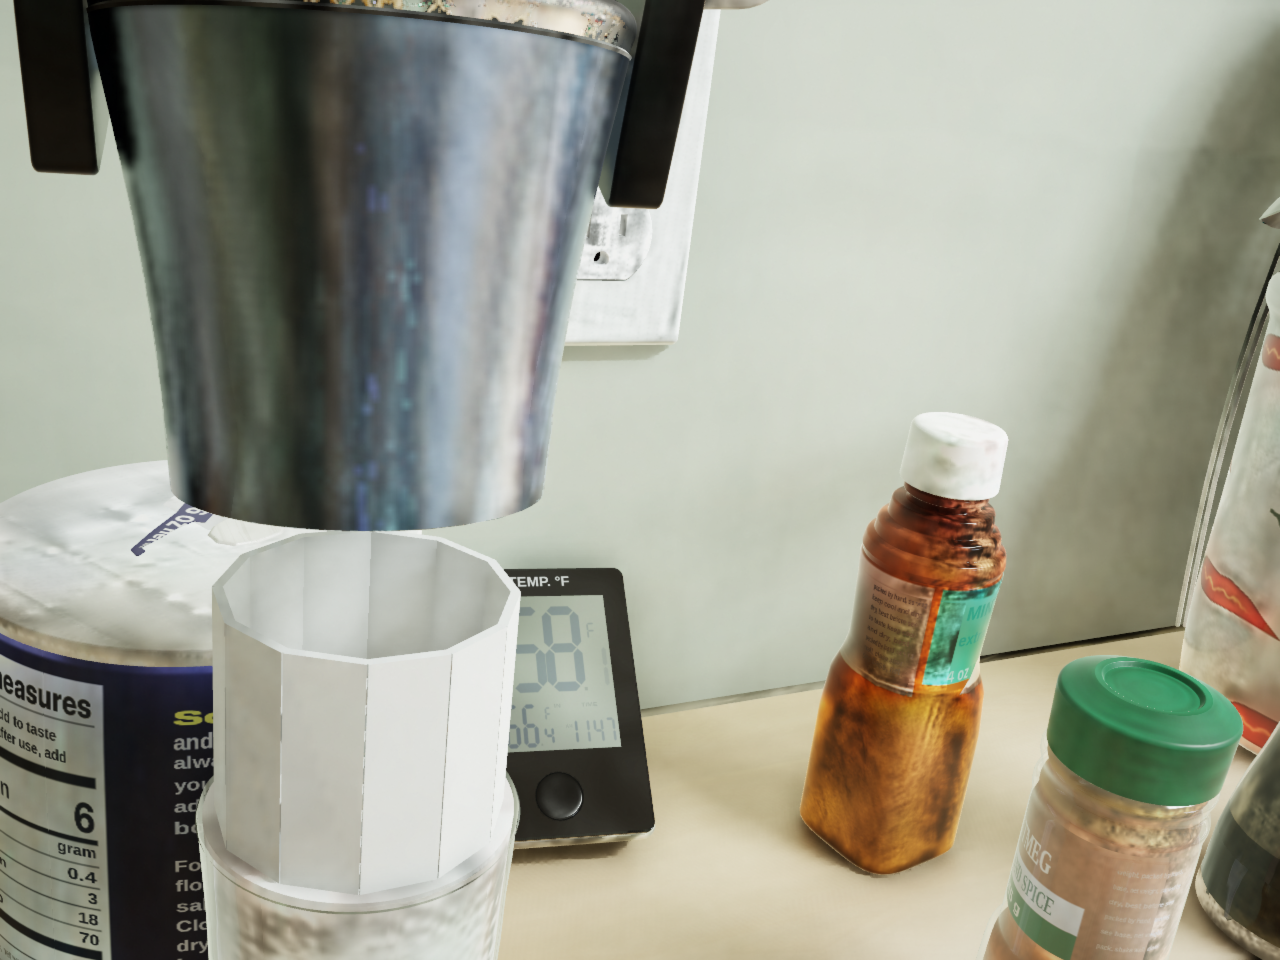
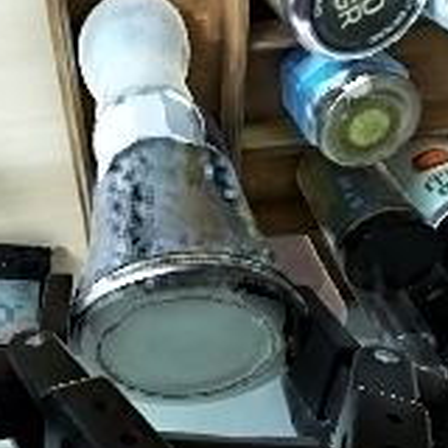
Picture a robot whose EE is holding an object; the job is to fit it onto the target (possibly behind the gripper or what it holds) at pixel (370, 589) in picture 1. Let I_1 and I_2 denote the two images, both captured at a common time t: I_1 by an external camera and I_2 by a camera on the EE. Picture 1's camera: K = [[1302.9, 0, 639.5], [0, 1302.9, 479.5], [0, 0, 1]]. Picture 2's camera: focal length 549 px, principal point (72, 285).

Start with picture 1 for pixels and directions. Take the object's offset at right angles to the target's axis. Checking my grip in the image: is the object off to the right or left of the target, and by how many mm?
Left, 1 mm
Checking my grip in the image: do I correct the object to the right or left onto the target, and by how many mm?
Right, 1 mm
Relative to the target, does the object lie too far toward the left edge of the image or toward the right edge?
It lies too far toward the left edge.
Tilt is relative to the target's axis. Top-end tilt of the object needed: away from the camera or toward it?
The top end needs tilting 9° toward the camera.
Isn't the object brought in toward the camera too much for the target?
Yes
